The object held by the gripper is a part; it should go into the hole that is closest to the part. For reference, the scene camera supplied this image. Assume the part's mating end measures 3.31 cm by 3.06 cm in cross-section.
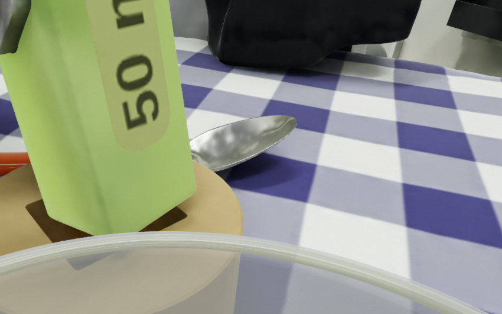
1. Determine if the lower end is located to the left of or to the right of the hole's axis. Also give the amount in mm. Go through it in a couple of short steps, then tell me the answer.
Lower end at (125, 208), hole at (106, 210)
Gap along the axis ≈ 3.3 mm
Pushed straight in, it lands at (125, 217)
Its miss has a component of 19.1 px to the right
Scale that way ≈ 3.43 px/mm
Offset = 19.1 / 3.43 = 5.6 mm
Answer: right, 5.6 mm

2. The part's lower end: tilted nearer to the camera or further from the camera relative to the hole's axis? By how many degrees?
nearer, 9 degrees

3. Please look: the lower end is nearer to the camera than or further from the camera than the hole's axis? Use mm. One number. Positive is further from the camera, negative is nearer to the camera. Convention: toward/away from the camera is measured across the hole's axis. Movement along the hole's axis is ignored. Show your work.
Lower end at (125, 208), hole at (106, 210)
Gap along the axis ≈ 3.3 mm
Pushed straight in, it lands at (125, 217)
Its miss has a component of 9.2 px nearer to the camera
Scale that way ≈ 2.03 px/mm
Offset = 9.2 / 2.03 = 4.5 mm
Answer: -4.5

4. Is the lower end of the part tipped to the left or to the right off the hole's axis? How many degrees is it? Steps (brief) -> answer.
Lower end at (125, 208)
50 mm back along its center line: (84, 29)
If it were straight, that would be at (112, 32)
The difference has a component of 27.9 px to the left
At about 4.38 px/mm, that's 27.9 / 4.38 = 6.4 mm
Its top leans asin(6.4 / 50) = 7° that way, so its lower end points to the right
Answer: right, 7 degrees

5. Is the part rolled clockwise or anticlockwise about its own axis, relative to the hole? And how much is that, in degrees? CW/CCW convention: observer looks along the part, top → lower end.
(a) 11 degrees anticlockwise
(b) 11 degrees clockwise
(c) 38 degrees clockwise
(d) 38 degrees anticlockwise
a

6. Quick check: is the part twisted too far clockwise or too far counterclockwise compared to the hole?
counterclockwise
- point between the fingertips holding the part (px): (88, 16)
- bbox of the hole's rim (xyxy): [20, 167, 191, 271]
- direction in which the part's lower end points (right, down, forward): [0.11, 0.89, 0.44]
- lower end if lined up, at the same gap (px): (105, 201)
